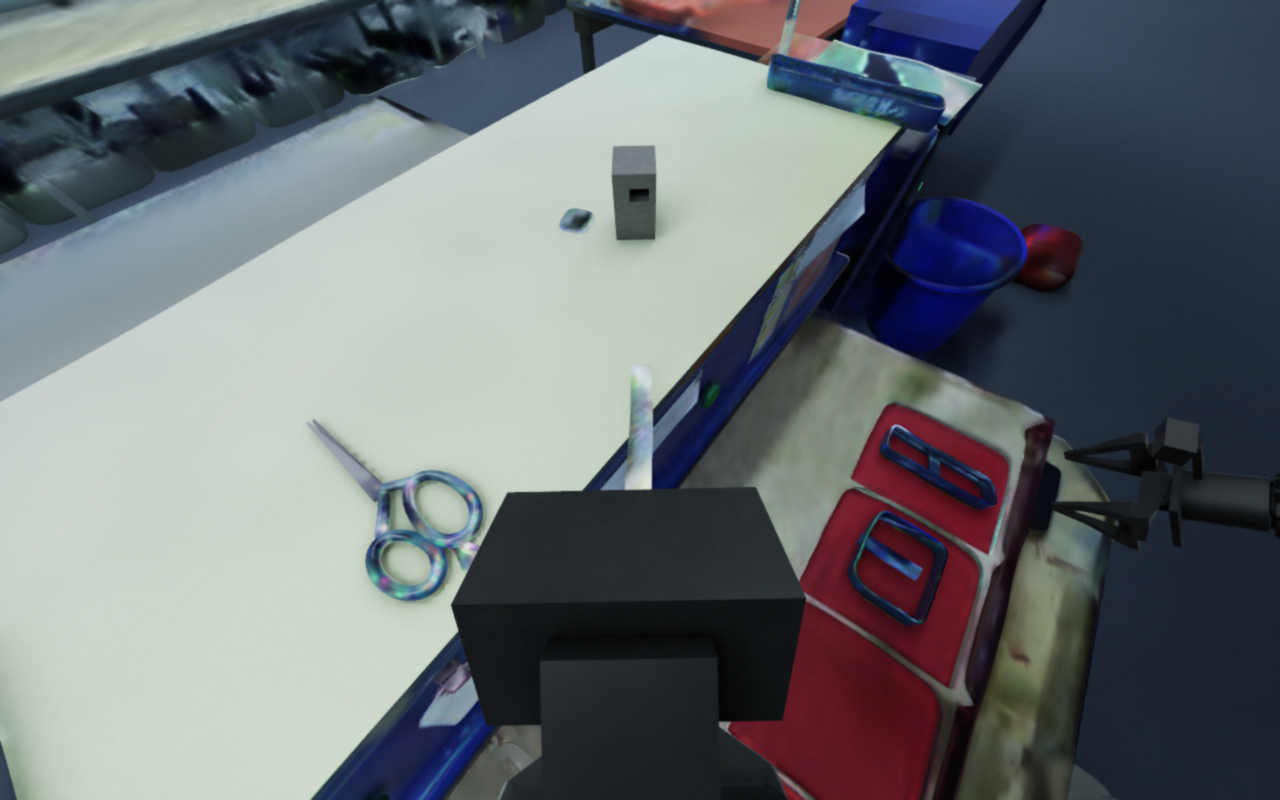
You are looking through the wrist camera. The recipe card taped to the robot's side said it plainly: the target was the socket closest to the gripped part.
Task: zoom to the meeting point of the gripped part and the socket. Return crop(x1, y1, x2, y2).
crop(510, 130, 860, 480)
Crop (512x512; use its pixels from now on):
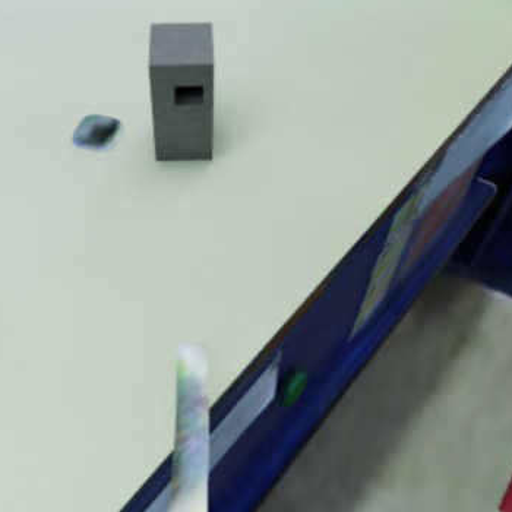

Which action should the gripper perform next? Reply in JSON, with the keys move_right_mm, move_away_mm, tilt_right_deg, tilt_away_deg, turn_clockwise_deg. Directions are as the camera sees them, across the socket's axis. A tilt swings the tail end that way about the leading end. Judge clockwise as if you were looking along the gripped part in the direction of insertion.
{"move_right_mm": 0.0, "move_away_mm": -5.4, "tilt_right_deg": -1, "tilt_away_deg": 14, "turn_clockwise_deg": -6}
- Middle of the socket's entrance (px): (188, 95)
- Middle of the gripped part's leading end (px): (190, 347)
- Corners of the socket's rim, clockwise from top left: (174, 86), (203, 86), (203, 104), (174, 104)
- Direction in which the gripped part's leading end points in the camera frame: [-0.01, -0.71, 0.71]
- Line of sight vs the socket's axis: 31°
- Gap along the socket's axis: 216.2 mm
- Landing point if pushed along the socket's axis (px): (188, 102)
